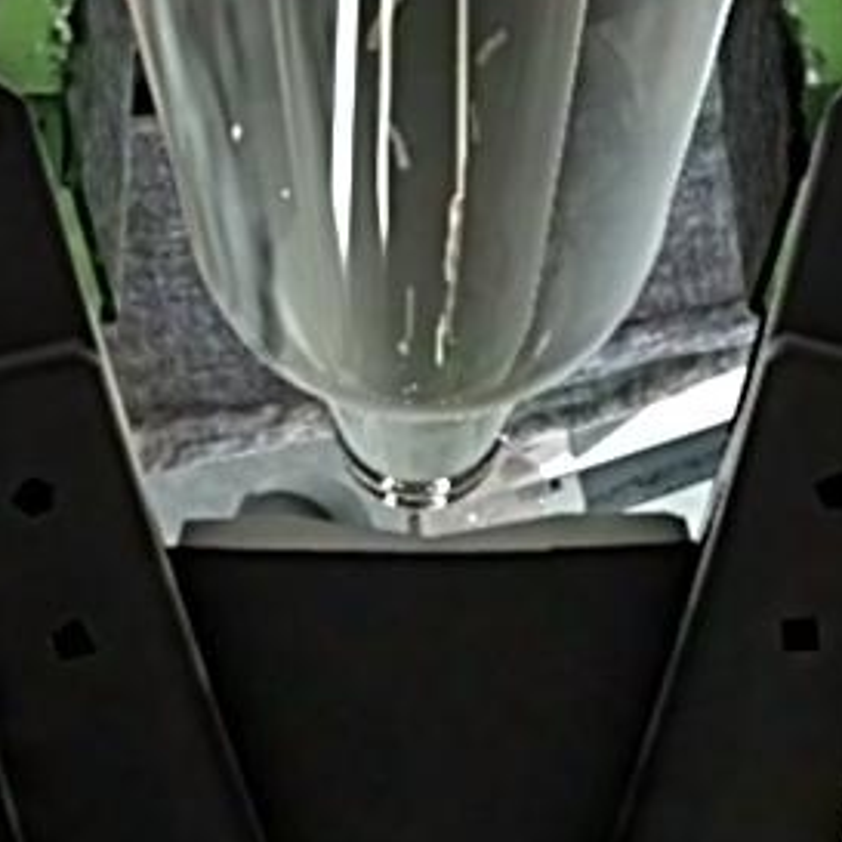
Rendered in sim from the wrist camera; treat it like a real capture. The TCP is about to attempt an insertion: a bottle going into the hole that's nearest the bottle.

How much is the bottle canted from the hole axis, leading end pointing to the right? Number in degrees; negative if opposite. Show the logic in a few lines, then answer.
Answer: Leading end at (419, 438)
50 mm back along its center line: (421, 328)
If it were straight, that would be at (510, 368)
The difference has a component of 85.2 px to the left
At about 7.39 px/mm, that's 85.2 / 7.39 = 11.5 mm
Its tail end leans asin(11.5 / 50) = 13° that way, so its leading end points to the right
=> 13
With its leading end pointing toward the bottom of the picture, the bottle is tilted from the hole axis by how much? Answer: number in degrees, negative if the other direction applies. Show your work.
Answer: Leading end at (419, 438)
50 mm back along its center line: (421, 328)
If it were straight, that would be at (510, 368)
The difference has a component of 38.6 px toward the top of the picture
At about 7.2 px/mm, that's 38.6 / 7.2 = 5.4 mm
Its tail end leans asin(5.4 / 50) = 6° that way, so its leading end points toward the bottom of the picture
=> 6
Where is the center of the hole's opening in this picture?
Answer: (303, 539)
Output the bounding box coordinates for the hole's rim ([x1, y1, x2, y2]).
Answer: [230, 469, 375, 608]
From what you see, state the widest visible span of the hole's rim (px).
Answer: 146 px
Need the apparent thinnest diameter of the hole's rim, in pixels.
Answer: 137 px
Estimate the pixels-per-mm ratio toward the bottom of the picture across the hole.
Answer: 4.1
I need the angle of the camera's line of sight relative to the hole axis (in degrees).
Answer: 12°
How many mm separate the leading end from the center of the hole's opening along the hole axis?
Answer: Unclear when looking along the axis: probably 107 to 148 mm. A look from the side would settle it.
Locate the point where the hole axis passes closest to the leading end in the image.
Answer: (445, 439)
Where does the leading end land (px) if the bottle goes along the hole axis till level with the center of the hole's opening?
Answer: (285, 538)
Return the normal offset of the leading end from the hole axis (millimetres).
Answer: 4.3 mm
